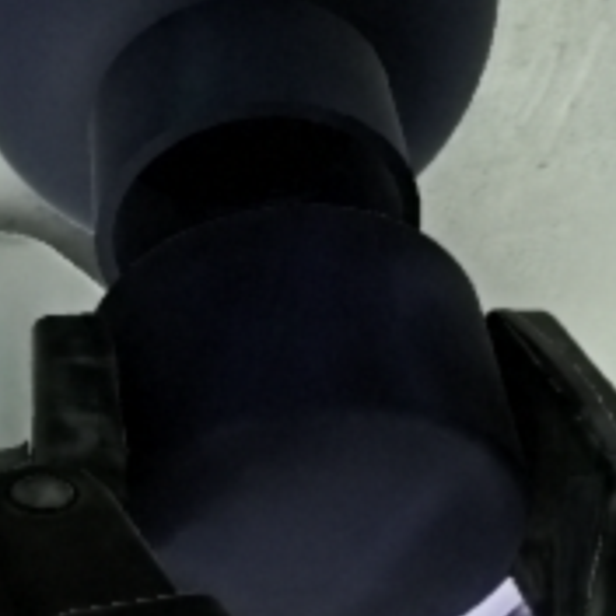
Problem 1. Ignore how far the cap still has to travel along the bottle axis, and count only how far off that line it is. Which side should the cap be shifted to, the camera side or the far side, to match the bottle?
The camera side, 4 mm.
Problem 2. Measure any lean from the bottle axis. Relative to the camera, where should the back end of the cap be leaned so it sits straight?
Toward the camera
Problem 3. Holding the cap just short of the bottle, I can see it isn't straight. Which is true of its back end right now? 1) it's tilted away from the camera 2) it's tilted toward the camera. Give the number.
1
